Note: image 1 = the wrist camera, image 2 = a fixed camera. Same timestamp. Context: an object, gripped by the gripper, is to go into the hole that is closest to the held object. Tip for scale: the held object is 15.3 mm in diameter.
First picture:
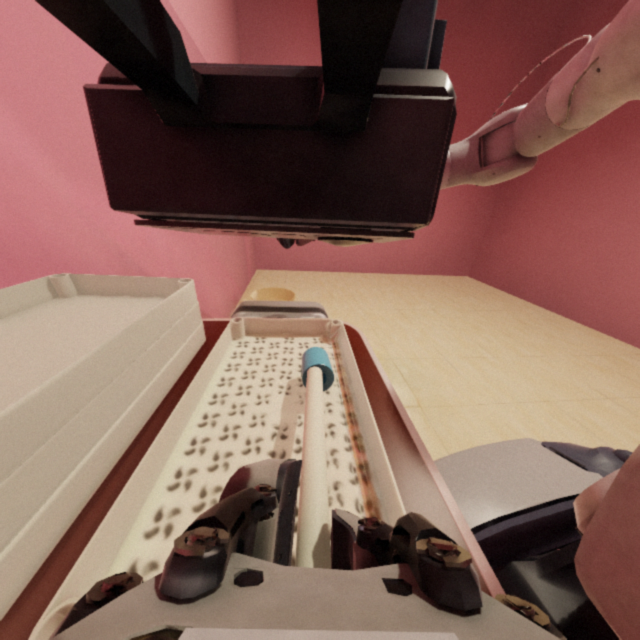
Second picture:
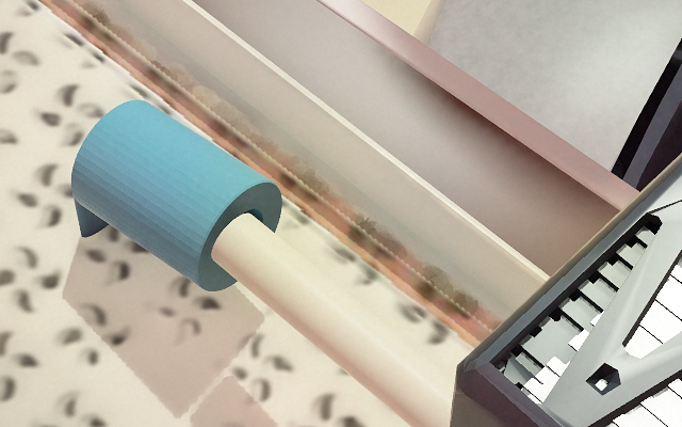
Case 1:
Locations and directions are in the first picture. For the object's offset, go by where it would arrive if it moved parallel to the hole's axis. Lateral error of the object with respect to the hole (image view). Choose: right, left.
Left
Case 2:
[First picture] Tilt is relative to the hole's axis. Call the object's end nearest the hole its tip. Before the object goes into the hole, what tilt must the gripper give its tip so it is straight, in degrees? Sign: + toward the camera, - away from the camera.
-5°
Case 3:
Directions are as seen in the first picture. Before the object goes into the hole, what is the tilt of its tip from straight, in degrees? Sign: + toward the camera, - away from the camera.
+5°
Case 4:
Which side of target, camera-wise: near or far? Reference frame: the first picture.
Near.
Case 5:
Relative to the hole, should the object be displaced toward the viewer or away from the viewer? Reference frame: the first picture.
Away from the viewer
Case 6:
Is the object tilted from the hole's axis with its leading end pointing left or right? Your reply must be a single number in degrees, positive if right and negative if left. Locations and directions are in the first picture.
5
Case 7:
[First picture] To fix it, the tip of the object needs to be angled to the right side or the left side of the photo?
It needs to be angled to the left side.
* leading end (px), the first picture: (314, 373)
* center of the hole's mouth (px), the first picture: (318, 378)
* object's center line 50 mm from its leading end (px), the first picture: (314, 408)
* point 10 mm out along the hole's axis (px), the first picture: (319, 383)
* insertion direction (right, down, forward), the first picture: [-0.09, -0.26, 0.96]
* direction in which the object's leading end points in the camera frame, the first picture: [-0.02, -0.35, 0.94]
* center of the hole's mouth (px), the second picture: (241, 237)
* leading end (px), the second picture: (232, 237)
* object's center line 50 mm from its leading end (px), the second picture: (375, 356)
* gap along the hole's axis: 2 mm
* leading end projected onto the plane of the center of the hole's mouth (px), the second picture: (225, 232)
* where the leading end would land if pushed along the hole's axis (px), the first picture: (314, 371)
